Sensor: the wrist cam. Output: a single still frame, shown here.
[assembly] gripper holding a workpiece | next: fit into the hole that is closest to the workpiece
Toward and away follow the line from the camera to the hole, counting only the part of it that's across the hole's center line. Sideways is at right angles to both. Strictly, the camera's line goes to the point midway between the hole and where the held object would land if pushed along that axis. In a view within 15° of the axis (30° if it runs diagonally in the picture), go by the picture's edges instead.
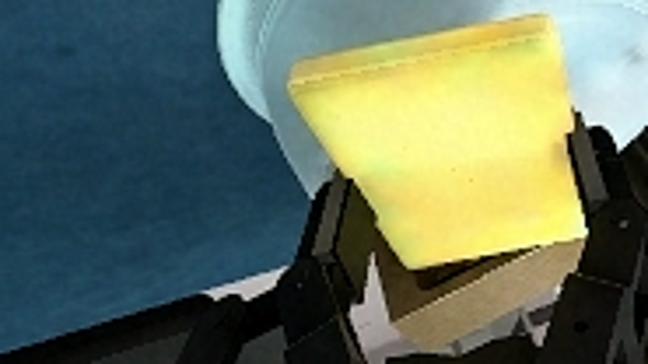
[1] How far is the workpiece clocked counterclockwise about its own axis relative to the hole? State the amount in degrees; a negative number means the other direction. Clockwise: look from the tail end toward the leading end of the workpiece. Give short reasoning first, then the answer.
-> Across its leading end, its midline runs from [408, 256] to [586, 223]
Matched to the hole, that would run from [411, 281] to [577, 200]
So it's rolled about 16° clockwise
So: -16
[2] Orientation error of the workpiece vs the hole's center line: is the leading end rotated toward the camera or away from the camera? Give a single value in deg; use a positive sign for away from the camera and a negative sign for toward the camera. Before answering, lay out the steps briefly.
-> If it were straight, the workpiece would be seen about 20° from end-on
It's seen about 28° from end-on
Its tail end leans 28 - 20 = 8° away from the camera, so its leading end points toward the camera
So: -8
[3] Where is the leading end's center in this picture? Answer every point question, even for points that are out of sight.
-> [496, 240]
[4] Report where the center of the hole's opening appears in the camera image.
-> [502, 232]
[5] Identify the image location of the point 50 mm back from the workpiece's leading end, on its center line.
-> [466, 165]
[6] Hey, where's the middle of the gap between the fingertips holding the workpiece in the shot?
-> [465, 158]
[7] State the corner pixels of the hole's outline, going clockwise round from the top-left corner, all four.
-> [409, 259], [577, 175], [594, 206], [420, 295]
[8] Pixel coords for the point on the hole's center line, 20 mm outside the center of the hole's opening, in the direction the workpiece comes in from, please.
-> [493, 213]
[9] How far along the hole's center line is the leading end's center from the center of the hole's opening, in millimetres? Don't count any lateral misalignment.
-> Can't tell exactly at this size: roughly 0 to 19 mm. A closer look would help.
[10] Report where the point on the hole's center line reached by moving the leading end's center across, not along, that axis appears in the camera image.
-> [500, 230]
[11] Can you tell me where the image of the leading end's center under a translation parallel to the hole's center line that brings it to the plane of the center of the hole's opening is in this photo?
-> [497, 242]
